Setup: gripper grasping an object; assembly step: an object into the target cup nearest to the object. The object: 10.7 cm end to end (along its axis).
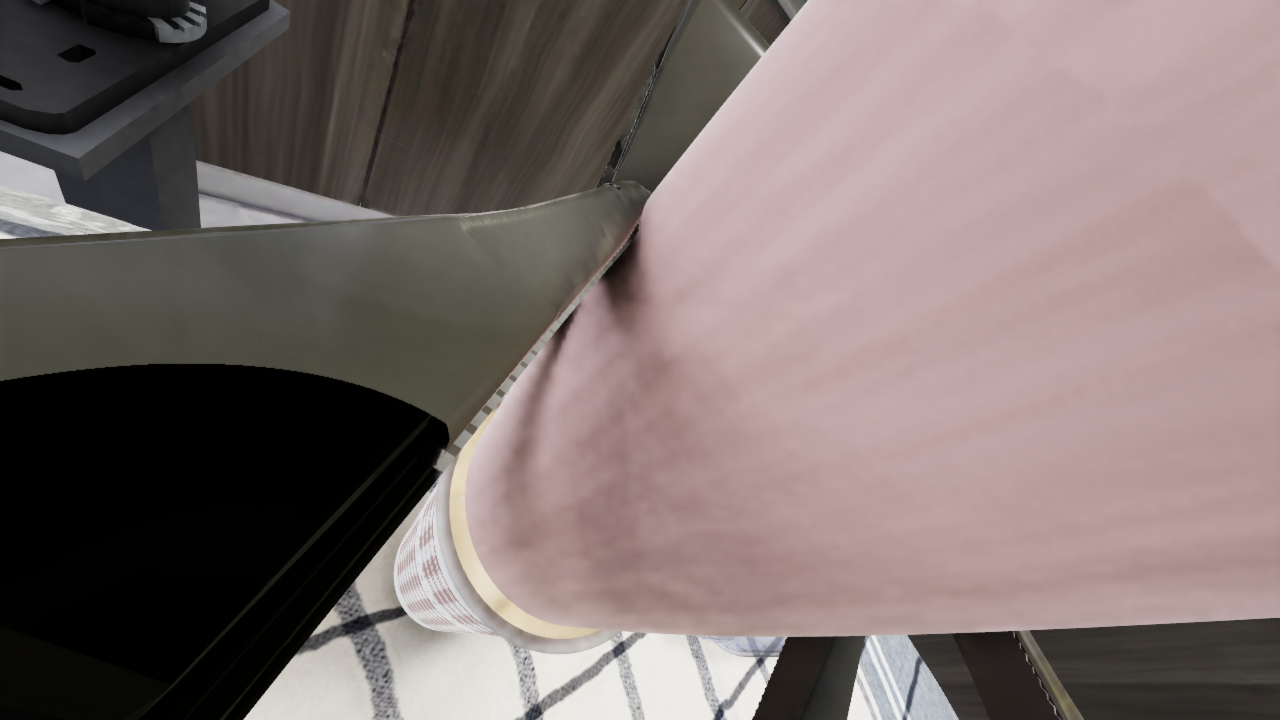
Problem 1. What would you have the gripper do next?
Move the object 5.1 mm farther from the camera. Then push it straight in.
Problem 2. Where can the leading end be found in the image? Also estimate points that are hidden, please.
[575, 494]
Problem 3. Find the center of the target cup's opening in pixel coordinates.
[574, 495]
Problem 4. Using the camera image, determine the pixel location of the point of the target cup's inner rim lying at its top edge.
[524, 393]
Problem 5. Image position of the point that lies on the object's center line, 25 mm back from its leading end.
[633, 462]
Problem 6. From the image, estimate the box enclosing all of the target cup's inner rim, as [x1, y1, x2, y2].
[449, 390, 662, 640]
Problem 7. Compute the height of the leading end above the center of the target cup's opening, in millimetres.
8.0
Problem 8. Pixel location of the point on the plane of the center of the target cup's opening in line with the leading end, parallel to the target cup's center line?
[560, 503]
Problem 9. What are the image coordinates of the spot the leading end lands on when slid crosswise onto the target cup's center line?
[589, 486]
